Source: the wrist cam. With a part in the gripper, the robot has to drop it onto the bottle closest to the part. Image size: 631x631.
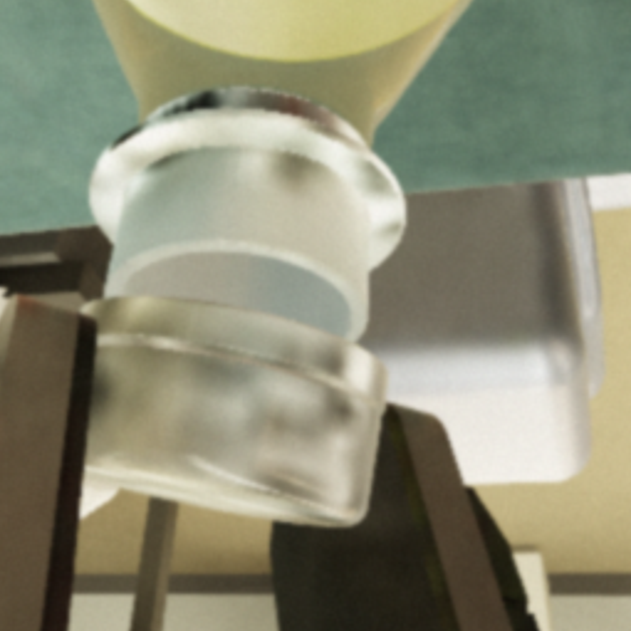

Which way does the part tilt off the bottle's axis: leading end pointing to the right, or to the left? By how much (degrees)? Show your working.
Leading end at (232, 347)
10 mm back along its center line: (208, 465)
If it were straight, that would be at (220, 461)
The difference has a component of 11.7 px to the left
At about 12.03 px/mm, that's 11.7 / 12.03 = 1.0 mm
Its tail end leans asin(1.0 / 10) = 6° that way, so its leading end points to the right
So: Right, 6°
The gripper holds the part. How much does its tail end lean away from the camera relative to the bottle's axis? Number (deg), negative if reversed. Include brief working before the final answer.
If it were straight, the part would be seen about 65° from end-on
It's seen about 77° from end-on
Its tail end leans 77 - 65 = 12° further from the camera, so its leading end points nearer to the camera
So: 12
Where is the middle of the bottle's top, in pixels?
(235, 315)
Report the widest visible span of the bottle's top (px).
266 px
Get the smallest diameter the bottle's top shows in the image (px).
124 px
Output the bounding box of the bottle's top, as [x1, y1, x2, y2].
[103, 245, 368, 371]
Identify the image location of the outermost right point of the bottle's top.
(368, 328)
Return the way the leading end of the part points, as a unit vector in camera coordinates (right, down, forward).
[0.18, -0.86, 0.48]
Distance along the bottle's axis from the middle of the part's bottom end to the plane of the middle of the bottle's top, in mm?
4.0 mm
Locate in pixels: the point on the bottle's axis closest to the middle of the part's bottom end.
(231, 355)
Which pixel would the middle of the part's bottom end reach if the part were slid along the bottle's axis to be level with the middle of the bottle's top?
(236, 306)
